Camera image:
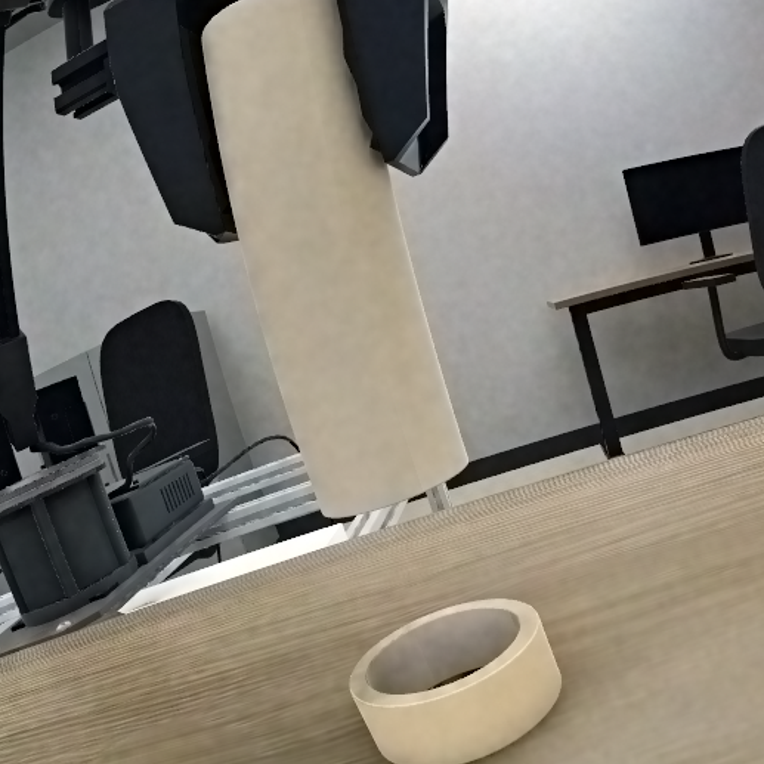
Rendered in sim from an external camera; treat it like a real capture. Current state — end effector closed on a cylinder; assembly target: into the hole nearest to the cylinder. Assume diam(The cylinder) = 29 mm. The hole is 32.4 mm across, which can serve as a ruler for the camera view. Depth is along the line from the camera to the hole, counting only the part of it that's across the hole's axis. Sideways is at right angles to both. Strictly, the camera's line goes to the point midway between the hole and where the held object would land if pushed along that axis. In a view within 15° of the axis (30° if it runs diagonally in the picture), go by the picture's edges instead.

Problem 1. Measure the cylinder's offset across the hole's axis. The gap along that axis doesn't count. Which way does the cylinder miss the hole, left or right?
right
